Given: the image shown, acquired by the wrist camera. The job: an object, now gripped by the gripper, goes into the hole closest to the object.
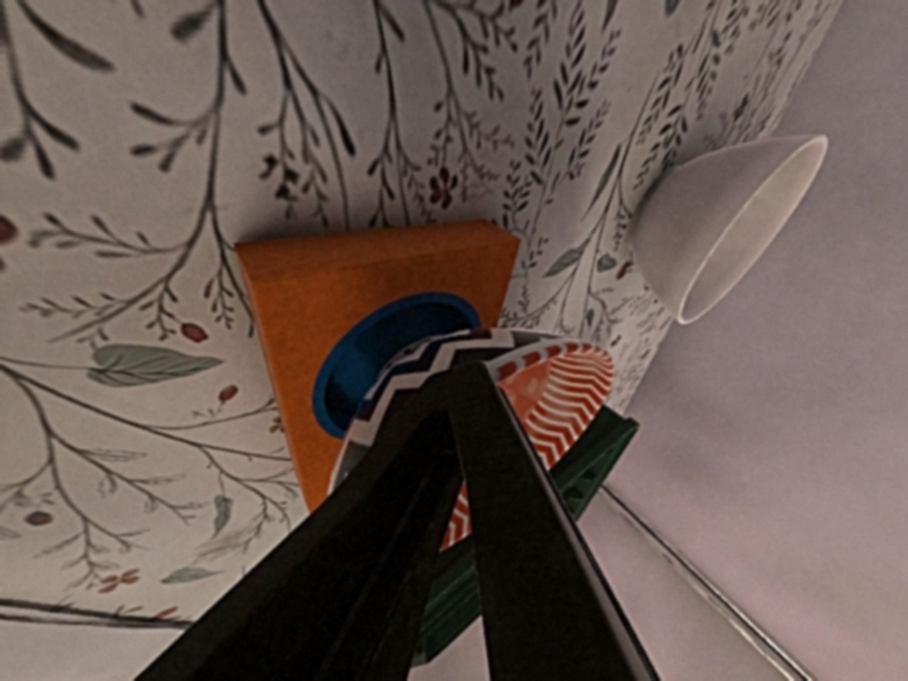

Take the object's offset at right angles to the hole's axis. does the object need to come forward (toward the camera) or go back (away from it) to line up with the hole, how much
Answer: forward, 4.0 mm
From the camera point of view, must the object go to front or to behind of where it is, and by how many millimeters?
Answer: To front, 4.0 mm
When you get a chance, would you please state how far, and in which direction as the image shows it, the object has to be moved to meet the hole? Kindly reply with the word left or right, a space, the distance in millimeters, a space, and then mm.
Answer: left 4.1 mm
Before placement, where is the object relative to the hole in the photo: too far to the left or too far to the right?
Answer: It's too far to the right.
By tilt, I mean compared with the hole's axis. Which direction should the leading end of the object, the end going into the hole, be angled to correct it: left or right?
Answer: left
